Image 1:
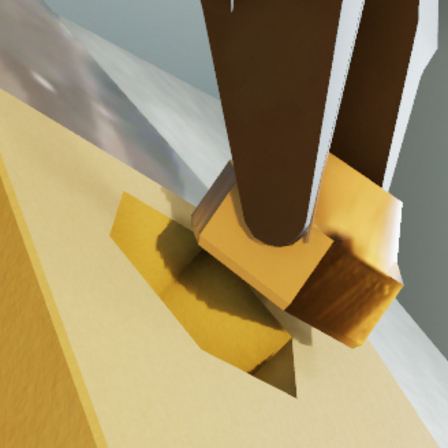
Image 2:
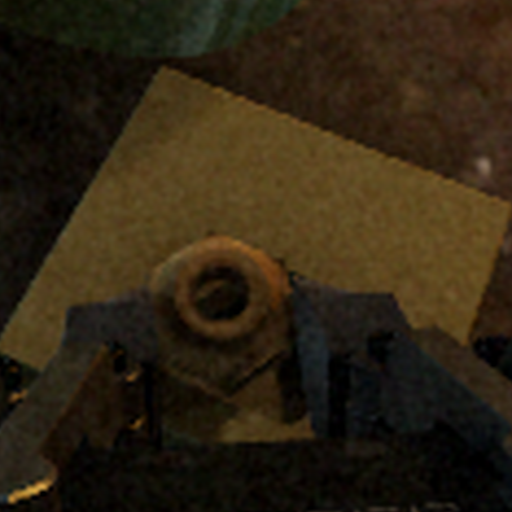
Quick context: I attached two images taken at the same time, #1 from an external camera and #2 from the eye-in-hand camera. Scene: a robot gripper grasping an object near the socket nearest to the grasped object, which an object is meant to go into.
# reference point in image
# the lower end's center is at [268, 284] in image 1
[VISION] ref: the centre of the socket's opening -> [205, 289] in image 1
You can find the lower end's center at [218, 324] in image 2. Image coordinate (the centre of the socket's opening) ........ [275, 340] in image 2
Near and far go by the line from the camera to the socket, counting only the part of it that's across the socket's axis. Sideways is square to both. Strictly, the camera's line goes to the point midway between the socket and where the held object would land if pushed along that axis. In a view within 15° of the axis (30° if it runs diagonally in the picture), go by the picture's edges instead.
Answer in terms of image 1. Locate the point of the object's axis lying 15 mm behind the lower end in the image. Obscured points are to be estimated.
[335, 187]
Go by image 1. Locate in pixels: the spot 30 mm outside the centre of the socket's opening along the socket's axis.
[376, 112]
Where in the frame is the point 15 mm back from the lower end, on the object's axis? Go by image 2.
[221, 299]
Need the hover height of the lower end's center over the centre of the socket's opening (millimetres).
3.4 mm
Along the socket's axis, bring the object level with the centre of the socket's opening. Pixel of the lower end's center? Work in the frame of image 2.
[216, 333]
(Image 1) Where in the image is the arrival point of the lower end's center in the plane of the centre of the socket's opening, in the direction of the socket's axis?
[250, 302]
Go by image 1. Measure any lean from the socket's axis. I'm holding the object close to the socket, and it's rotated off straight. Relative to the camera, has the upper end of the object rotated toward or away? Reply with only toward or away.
away
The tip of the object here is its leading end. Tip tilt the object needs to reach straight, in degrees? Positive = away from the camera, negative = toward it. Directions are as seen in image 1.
+9°
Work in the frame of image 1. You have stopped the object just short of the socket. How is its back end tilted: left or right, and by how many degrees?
Left, 9°
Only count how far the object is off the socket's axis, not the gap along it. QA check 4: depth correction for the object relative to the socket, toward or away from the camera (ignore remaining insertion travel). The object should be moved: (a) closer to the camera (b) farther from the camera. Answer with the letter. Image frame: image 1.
a
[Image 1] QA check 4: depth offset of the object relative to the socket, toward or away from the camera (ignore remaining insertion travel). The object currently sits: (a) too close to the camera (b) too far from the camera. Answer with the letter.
b
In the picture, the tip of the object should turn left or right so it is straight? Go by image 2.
left
